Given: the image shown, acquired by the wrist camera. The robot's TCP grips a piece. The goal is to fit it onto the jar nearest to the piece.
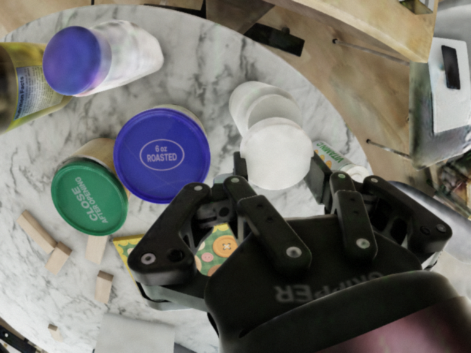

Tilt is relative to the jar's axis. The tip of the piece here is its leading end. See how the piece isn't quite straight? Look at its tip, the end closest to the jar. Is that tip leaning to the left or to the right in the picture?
Right
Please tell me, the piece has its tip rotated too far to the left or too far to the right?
Too far to the right.
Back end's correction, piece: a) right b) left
a
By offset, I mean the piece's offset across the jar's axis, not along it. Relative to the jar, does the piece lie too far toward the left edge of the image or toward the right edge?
It lies too far toward the left edge.
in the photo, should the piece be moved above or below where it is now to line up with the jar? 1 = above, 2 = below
1
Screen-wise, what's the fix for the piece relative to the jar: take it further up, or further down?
Take it further up on the screen.
